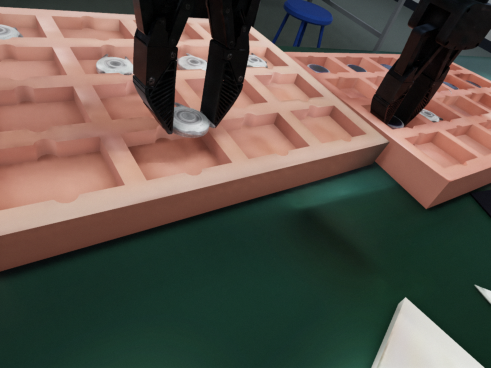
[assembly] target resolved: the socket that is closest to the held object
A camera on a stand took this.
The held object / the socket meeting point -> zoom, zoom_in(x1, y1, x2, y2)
zoom_in(110, 30, 320, 240)
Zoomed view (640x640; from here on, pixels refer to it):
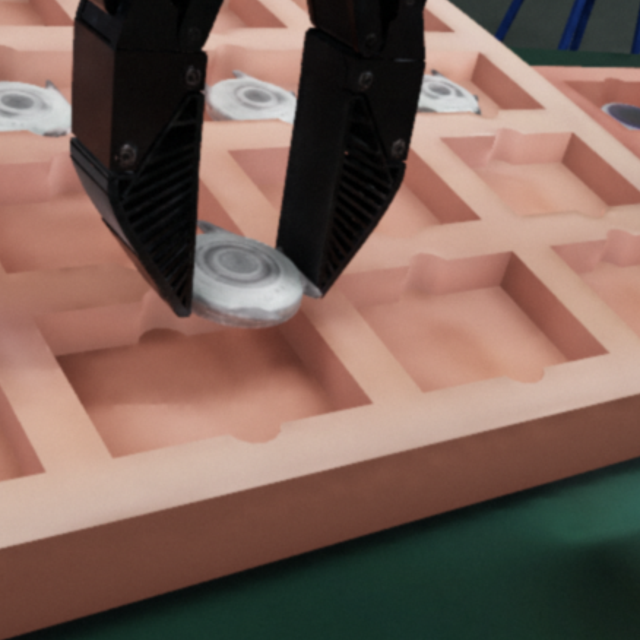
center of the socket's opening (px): [205, 362]
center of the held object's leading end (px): [232, 291]
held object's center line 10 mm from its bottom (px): [237, 263]
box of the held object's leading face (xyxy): [163, 253, 299, 332]
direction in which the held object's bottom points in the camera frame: [-0.28, 0.72, 0.63]
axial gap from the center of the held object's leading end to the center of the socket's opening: 9.7 mm
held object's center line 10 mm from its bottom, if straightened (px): [236, 263]
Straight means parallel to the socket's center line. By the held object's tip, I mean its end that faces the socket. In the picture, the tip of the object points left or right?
left
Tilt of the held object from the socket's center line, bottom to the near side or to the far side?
near side
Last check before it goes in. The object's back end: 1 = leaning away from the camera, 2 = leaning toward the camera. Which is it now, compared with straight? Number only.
1
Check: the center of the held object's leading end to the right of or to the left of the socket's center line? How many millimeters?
4.7 mm right
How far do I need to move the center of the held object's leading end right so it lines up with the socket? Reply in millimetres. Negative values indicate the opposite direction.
-4.7
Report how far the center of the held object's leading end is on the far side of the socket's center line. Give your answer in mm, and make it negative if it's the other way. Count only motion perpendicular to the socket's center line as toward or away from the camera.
24.0
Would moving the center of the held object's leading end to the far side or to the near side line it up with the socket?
near side
